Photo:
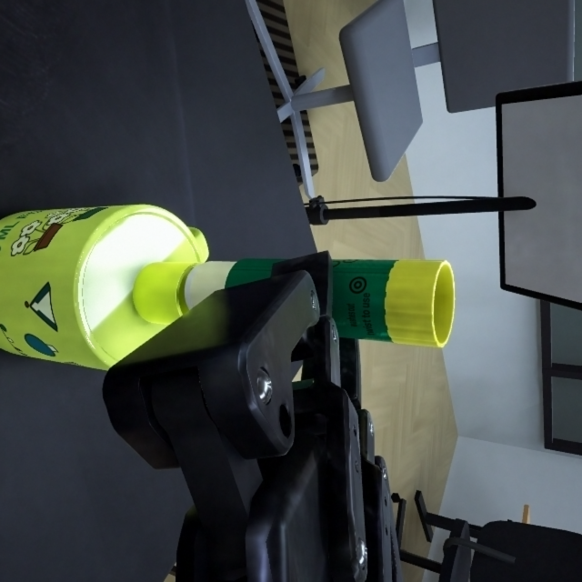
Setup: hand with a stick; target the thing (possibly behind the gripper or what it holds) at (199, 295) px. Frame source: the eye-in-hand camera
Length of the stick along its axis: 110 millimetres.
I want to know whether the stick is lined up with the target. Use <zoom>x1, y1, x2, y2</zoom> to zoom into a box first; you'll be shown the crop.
<zoom>110, 190, 450, 530</zoom>
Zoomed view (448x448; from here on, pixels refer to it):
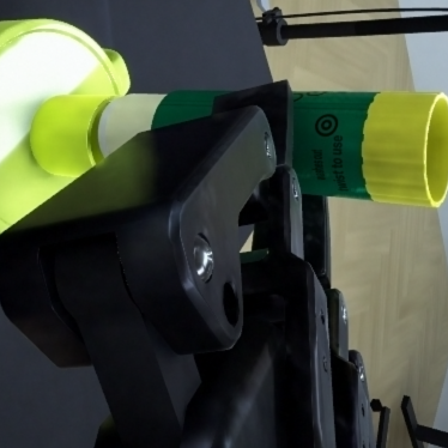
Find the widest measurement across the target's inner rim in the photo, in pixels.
78
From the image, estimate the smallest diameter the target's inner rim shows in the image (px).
53
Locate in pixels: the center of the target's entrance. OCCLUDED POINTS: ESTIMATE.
(118,138)
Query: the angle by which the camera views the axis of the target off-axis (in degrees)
47.6
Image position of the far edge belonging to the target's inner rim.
(143,139)
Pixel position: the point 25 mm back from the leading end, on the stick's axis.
(179,135)
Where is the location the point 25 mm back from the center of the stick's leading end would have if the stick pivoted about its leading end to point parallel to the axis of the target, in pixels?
(179,135)
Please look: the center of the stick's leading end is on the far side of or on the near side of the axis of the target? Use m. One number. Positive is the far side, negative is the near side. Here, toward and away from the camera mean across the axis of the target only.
-0.002
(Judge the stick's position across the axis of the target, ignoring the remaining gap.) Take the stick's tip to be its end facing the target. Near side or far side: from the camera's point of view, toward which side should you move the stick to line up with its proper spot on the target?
Far side
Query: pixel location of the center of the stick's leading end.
(121,132)
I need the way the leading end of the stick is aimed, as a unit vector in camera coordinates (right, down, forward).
[-0.85, -0.04, 0.52]
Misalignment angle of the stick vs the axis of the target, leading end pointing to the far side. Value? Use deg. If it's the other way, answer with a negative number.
-0.2
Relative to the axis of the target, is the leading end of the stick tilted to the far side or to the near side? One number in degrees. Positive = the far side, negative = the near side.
-0.2
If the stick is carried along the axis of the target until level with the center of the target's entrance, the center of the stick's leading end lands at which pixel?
(115,132)
